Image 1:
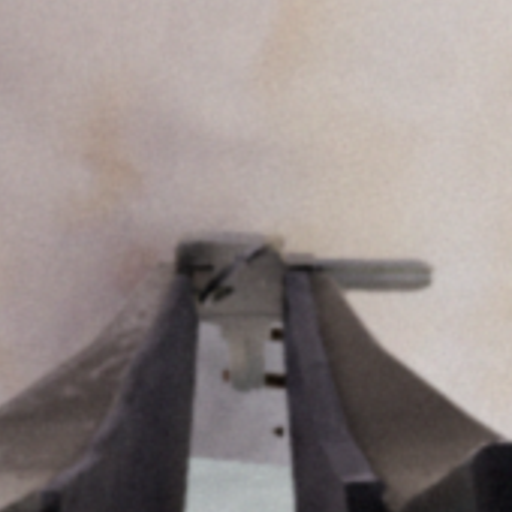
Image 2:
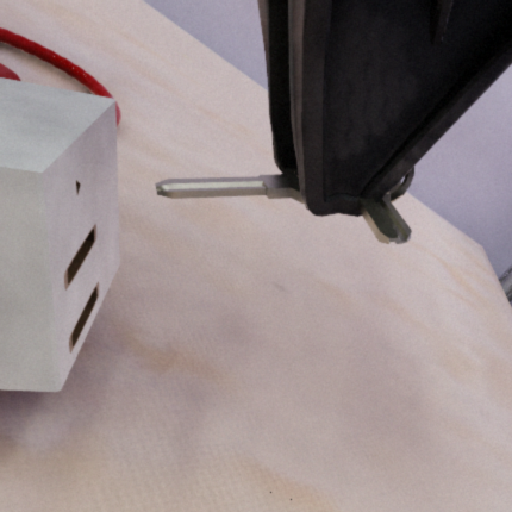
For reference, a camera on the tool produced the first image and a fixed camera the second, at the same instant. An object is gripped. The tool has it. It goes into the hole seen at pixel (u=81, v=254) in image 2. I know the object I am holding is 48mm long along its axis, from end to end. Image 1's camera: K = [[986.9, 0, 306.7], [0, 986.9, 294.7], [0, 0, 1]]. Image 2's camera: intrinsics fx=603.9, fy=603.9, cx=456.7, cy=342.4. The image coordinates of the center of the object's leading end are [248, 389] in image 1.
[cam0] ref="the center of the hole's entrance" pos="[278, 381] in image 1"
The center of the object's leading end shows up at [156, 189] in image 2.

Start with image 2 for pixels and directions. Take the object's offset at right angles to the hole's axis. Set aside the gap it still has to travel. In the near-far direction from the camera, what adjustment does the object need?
Move it nearer the camera.
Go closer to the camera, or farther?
Closer.
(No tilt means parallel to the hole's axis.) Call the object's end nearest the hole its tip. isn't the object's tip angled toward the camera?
yes
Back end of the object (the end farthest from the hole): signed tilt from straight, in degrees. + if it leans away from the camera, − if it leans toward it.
8°
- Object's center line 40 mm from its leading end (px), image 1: [241, 253]
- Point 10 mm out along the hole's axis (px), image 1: [289, 349]
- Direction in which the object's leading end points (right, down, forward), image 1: [-0.03, 0.56, 0.83]
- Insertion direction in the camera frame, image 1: [-0.22, 0.65, 0.72]
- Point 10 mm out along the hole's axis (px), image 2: [148, 261]
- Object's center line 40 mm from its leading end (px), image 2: [372, 183]
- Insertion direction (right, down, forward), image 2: [-0.94, -0.07, -0.34]
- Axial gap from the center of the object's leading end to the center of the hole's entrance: 10.2 mm
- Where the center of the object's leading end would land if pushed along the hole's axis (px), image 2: [89, 180]
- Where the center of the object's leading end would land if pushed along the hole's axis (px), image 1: [238, 421]
